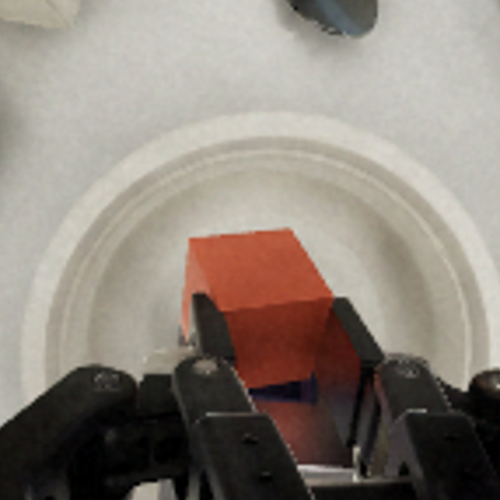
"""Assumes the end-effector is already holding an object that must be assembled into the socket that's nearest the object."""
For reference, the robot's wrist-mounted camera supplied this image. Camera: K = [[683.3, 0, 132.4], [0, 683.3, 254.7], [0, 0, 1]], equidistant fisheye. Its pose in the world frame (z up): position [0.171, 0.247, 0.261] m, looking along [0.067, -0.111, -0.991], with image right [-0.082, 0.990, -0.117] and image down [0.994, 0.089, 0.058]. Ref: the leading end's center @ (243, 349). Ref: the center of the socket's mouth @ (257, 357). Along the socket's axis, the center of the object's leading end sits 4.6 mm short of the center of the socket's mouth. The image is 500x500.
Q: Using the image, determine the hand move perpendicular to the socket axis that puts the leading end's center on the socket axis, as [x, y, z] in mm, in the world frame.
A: [-1.1, 4.3, -1.8]

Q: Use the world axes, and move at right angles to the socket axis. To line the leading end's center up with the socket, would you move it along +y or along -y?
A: +y

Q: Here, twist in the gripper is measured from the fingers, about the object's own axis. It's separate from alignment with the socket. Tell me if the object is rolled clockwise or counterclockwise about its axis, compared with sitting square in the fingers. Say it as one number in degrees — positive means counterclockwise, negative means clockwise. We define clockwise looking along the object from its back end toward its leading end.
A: 13

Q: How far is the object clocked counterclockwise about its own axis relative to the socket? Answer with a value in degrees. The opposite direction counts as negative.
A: 20

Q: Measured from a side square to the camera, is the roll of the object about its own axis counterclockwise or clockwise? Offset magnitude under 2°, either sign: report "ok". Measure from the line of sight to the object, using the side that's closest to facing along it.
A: Counterclockwise

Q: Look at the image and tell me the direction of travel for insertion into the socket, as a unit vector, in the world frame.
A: [0.86, 0.00, -0.51]

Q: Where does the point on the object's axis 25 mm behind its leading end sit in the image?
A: (256, 277)

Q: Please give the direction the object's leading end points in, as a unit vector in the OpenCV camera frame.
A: [-0.02, 0.81, 0.59]

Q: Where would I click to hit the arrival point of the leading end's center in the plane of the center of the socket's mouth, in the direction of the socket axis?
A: (241, 361)
